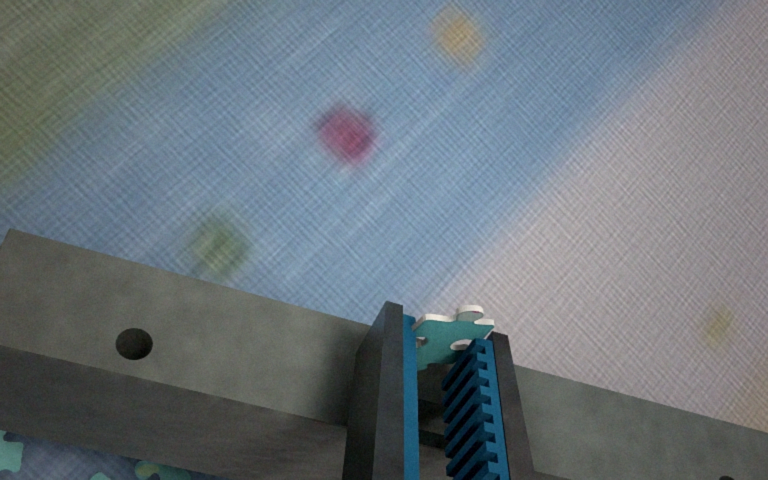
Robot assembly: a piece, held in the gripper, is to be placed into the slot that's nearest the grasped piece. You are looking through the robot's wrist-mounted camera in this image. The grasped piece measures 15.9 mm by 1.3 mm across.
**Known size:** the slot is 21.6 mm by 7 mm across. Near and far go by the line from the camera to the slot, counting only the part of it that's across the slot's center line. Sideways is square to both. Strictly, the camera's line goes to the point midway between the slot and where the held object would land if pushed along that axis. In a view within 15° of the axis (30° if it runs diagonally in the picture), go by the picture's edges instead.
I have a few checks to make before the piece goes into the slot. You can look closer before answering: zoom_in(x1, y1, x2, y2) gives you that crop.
zoom_in(180, 120, 540, 480)
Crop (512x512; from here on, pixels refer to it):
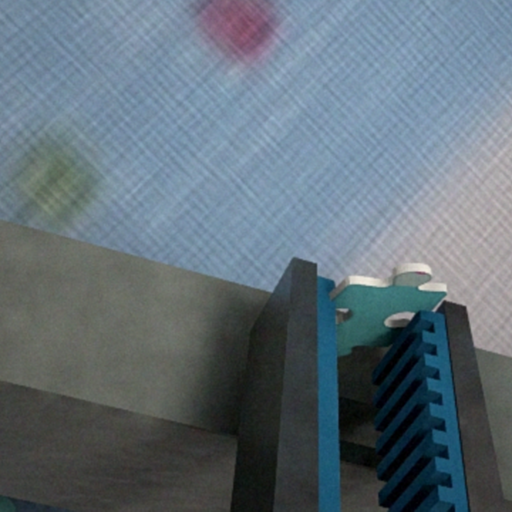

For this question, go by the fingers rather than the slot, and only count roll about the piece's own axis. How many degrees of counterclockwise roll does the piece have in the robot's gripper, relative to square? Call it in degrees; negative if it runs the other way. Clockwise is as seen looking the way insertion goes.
+12

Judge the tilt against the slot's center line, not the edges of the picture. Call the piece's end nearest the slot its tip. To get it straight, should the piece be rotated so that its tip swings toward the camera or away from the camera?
Toward the camera

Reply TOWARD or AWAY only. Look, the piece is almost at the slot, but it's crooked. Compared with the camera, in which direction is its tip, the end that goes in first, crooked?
AWAY

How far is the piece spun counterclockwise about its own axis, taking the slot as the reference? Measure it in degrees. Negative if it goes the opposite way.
+12

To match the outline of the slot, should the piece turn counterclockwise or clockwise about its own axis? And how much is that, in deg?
Clockwise, 12 degrees

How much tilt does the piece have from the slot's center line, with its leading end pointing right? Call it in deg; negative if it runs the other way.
-3

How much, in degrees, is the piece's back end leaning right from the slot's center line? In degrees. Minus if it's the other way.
+3
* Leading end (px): (328, 353)
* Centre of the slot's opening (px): (400, 432)
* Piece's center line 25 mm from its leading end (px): (402, 281)
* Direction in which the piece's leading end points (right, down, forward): [-0.36, 0.51, 0.78]
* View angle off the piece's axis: 33 degrees
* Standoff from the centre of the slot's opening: 3.6 mm
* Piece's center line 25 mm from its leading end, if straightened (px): (399, 270)
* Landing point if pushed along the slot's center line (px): (319, 363)
